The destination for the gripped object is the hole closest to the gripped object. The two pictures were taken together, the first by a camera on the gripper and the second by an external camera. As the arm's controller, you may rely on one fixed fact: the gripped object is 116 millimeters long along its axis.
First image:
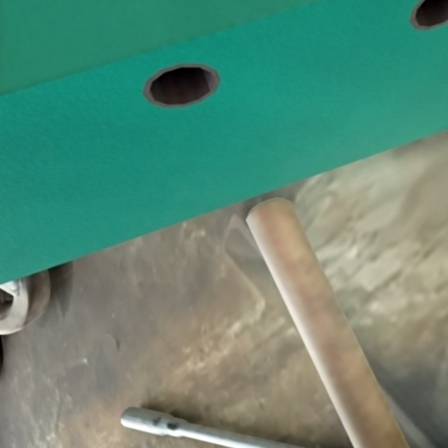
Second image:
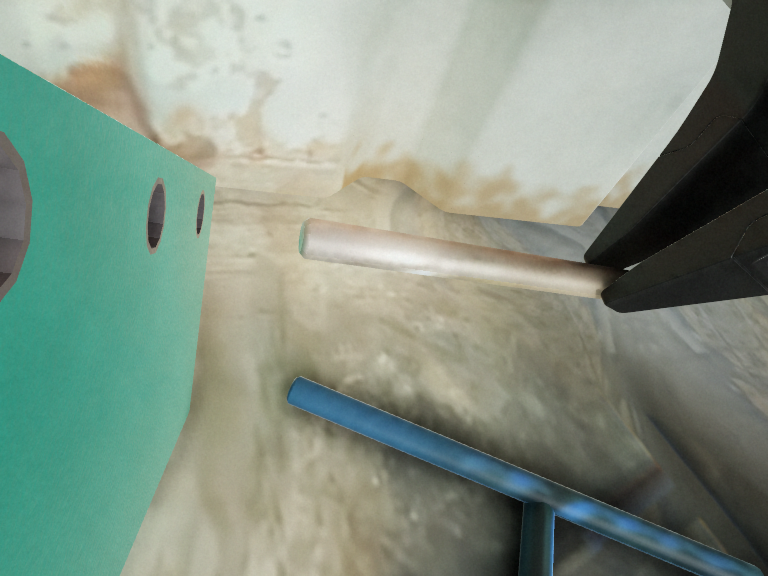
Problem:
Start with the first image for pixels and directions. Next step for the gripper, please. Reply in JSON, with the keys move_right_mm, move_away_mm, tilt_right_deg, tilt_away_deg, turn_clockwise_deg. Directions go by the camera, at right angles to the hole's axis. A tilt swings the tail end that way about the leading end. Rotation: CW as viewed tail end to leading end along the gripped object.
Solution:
{"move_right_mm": -7.2, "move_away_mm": 0.3, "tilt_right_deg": -4, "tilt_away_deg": 0, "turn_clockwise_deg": 0}
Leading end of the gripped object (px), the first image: (266, 206)
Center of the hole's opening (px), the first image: (182, 86)
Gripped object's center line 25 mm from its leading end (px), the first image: (317, 314)
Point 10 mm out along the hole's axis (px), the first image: (199, 129)
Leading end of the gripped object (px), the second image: (301, 237)
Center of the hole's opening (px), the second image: (156, 216)
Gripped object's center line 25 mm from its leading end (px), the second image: (399, 251)
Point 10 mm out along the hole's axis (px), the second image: (207, 224)
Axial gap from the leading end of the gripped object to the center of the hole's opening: 30.3 mm
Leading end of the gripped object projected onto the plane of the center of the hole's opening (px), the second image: (164, 216)
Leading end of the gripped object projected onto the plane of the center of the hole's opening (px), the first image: (216, 76)
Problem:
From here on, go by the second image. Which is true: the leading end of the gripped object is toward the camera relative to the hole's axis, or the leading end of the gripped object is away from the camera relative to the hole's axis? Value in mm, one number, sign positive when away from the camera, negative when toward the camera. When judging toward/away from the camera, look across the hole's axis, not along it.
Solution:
7.2
